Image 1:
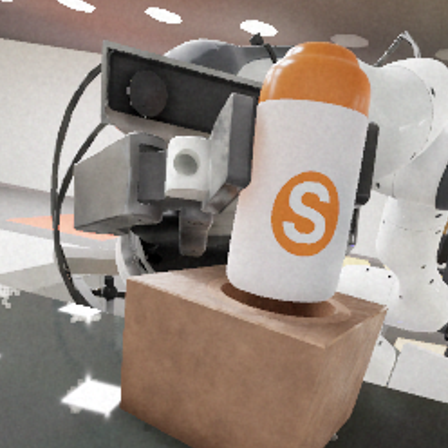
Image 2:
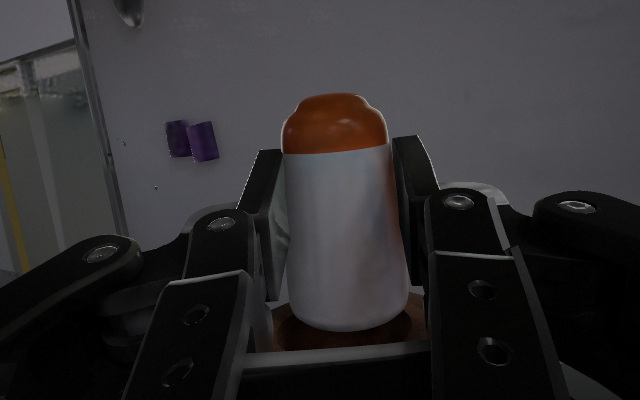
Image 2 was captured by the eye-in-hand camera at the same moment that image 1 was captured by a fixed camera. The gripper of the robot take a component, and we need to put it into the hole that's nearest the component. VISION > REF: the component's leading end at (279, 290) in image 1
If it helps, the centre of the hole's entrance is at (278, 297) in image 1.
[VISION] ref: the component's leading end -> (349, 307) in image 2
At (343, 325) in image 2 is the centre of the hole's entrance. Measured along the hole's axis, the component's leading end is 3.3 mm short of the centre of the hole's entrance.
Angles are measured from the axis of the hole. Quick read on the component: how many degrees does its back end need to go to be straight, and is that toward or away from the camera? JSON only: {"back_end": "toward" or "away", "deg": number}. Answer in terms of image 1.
{"back_end": "toward", "deg": 2}
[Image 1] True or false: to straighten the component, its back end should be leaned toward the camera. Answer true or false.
true
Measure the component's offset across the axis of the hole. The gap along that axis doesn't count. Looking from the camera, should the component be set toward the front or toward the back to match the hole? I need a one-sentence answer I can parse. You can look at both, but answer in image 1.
It should be set toward the back.
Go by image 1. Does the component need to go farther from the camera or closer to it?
Farther from the camera, by 5.1 mm.
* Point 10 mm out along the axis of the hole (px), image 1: (285, 266)
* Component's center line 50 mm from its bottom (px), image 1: (314, 98)
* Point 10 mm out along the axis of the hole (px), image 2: (339, 291)
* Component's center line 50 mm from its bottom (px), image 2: (333, 133)
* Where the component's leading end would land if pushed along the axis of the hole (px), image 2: (350, 317)
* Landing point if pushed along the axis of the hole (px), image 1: (276, 301)
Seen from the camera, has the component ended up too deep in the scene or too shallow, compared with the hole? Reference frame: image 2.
Too deep
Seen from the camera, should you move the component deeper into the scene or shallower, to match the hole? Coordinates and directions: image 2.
Shallower
